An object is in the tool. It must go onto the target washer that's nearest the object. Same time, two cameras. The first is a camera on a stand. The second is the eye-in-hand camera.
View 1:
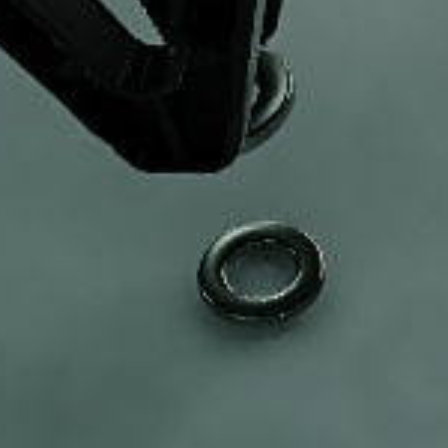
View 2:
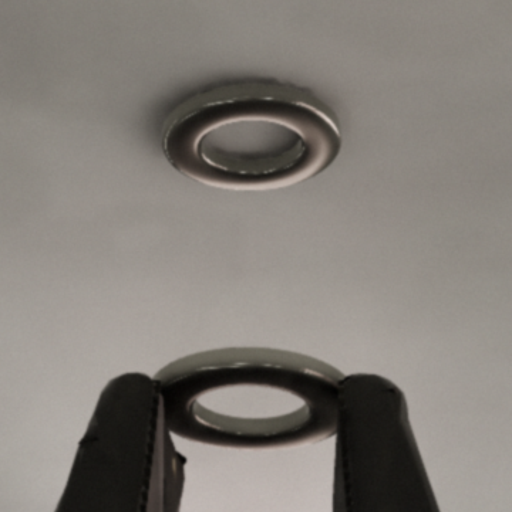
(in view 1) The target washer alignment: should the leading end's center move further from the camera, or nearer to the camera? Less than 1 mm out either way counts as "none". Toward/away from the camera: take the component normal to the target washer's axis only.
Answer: none
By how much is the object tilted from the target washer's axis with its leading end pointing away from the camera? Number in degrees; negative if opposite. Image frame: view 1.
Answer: -1
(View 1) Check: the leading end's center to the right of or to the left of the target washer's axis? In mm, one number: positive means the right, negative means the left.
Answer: -3
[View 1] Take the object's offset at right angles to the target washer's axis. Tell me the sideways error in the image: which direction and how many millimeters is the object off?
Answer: Left, 3 mm
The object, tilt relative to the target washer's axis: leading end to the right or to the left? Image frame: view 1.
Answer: right
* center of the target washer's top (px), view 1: (260, 267)
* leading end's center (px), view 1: (219, 109)
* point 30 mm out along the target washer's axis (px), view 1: (239, 100)
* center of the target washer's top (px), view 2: (251, 149)
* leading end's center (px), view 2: (251, 394)
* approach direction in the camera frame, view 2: [0.02, -0.90, 0.43]
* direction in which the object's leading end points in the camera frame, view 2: [0.05, -0.84, 0.54]
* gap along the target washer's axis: 29 mm
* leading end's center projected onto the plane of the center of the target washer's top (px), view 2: (248, 136)
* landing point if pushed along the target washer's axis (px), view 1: (242, 267)
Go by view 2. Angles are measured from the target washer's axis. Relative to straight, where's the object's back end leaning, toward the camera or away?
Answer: It's leaning toward the camera.
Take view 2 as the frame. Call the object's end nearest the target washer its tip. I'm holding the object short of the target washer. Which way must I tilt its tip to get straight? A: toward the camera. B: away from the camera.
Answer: A
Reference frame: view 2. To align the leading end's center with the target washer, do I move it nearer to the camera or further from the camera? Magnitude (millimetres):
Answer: 3 mm further
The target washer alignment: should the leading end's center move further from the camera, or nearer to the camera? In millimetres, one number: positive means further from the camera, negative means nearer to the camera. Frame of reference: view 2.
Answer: 3
